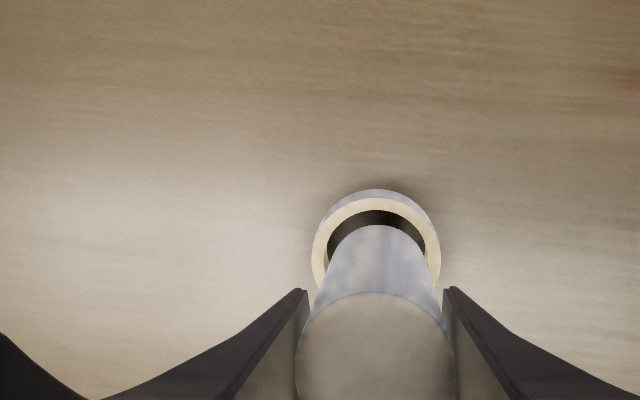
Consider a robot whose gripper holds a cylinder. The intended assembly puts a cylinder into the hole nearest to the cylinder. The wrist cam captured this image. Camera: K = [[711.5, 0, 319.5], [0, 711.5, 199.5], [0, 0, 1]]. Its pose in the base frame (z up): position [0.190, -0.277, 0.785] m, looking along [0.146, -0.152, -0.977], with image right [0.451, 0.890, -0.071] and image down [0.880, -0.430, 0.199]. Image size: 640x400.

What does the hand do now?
Tilt the cylinder's rear end 5° away from the viewer, pivoting on its leading end. Shift the cylinder 2 mm toward the viewer. Then slide it straight in.

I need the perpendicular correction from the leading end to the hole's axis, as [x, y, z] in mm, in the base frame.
[-1.8, 0.1, 0.0]

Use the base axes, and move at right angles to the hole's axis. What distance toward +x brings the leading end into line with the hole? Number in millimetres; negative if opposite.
-2

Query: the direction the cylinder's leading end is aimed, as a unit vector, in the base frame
[0.09, -0.03, -1.00]

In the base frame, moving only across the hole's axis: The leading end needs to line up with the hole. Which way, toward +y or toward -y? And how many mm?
0 mm

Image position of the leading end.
(378, 272)

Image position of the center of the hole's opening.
(375, 260)

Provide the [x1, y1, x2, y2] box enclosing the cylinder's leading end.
[330, 224, 426, 318]

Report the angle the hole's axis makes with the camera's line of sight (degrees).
16°

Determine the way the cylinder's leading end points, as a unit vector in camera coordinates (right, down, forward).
[0.09, -0.11, 0.99]

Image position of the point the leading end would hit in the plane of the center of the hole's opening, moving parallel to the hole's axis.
(377, 266)

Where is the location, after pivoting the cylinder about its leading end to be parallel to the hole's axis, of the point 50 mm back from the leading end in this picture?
(380, 335)
